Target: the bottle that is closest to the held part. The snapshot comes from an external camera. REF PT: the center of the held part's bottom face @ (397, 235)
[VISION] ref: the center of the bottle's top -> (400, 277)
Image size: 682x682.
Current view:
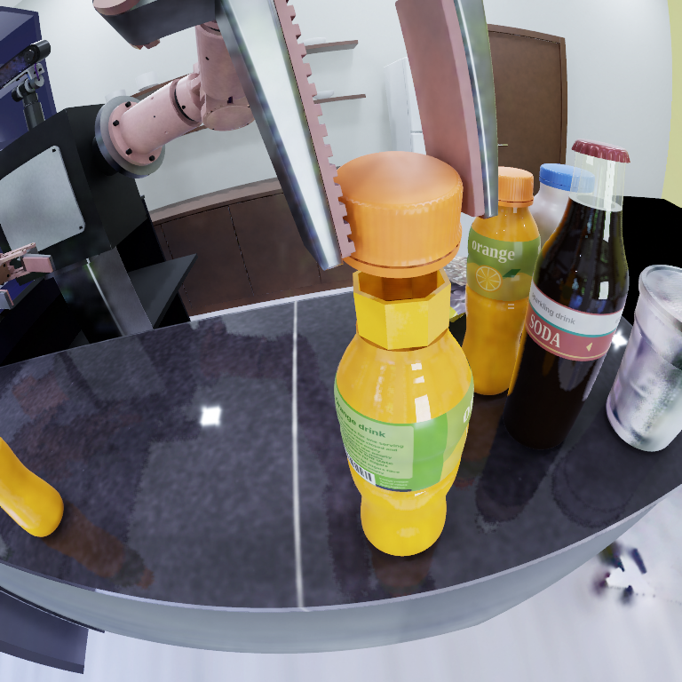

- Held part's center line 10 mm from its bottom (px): (396, 201)
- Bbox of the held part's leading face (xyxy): [333, 203, 460, 277]
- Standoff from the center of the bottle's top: 11.3 mm
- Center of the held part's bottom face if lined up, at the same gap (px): (397, 238)
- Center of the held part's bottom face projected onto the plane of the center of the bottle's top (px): (399, 274)

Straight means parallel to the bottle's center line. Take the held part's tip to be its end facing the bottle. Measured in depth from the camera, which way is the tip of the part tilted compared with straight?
Away from the camera

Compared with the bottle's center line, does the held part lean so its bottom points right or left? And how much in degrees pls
2 degrees left

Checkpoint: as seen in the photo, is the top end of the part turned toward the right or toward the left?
right
